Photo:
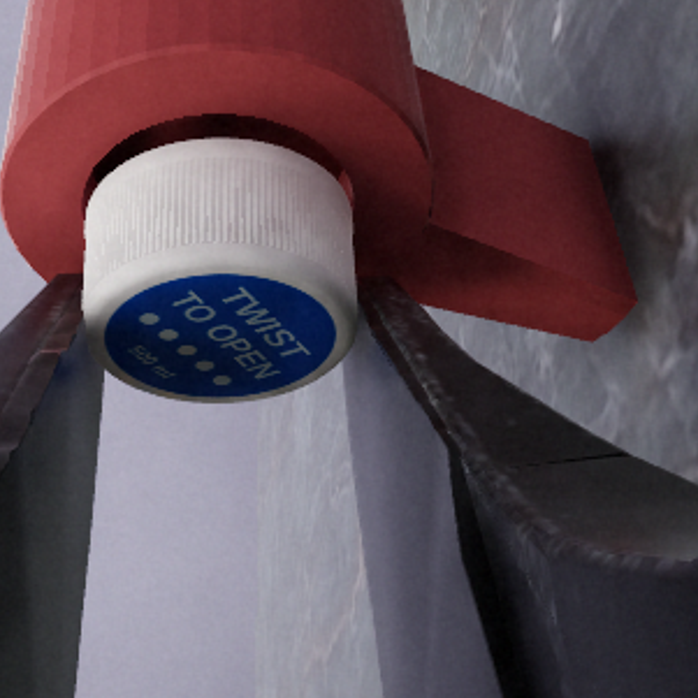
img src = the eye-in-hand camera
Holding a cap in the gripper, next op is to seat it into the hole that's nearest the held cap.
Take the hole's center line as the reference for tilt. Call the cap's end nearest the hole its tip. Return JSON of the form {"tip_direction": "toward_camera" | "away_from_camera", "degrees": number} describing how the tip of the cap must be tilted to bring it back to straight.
{"tip_direction": "away_from_camera", "degrees": 4}
